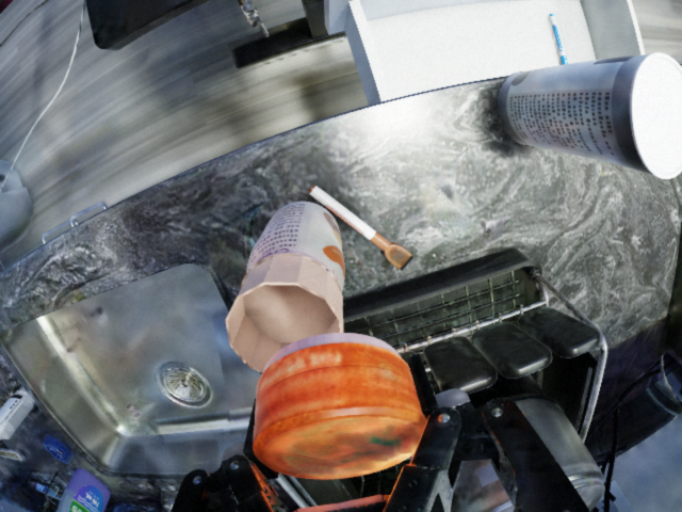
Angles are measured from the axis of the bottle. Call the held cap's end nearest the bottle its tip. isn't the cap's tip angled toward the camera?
yes
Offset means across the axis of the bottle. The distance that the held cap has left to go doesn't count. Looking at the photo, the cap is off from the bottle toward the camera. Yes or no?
No
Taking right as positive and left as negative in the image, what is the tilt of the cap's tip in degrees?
-7°
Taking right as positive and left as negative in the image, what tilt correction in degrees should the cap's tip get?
7°
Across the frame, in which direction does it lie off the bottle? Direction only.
right
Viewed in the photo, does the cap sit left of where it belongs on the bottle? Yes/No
No
